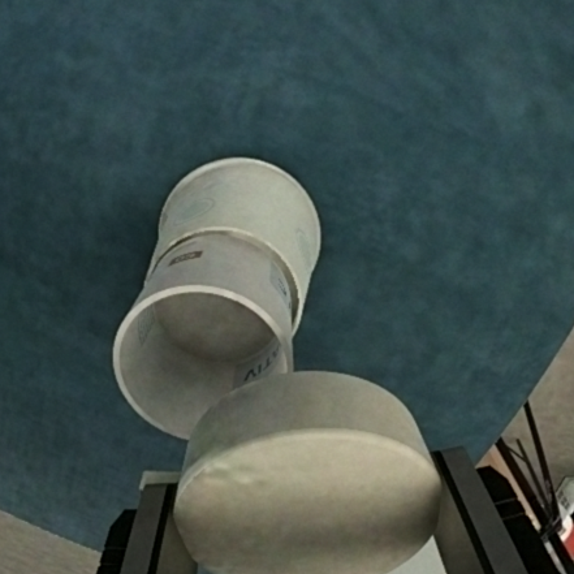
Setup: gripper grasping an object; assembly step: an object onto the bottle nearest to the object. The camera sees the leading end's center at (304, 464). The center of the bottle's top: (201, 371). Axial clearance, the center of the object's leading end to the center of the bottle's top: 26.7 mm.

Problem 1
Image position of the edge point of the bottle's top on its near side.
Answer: (204, 284)
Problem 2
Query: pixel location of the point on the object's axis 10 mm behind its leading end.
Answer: (308, 497)
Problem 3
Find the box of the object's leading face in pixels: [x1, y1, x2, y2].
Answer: [186, 370, 419, 532]
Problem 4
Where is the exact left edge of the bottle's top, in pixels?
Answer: (112, 361)
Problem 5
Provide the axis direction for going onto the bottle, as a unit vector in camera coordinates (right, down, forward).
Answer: [-0.04, -0.37, 0.93]
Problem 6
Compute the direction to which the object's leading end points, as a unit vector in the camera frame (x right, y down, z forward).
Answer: [-0.06, -0.43, 0.90]
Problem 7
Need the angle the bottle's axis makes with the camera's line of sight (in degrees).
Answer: 32.6°
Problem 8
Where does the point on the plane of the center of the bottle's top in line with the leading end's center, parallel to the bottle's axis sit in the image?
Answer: (299, 398)
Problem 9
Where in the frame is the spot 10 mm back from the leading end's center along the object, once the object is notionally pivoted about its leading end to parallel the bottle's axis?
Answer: (306, 495)
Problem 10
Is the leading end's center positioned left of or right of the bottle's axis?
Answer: right
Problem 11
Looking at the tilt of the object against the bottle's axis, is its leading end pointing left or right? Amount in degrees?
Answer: left, 1.8°
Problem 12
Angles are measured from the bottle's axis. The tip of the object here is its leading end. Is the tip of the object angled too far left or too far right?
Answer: Too far left
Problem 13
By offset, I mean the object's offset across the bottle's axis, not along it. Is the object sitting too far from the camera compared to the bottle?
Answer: Yes
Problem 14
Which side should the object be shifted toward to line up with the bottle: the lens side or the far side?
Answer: the lens side
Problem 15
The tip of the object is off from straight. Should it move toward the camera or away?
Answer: away
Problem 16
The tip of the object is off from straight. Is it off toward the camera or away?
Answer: toward
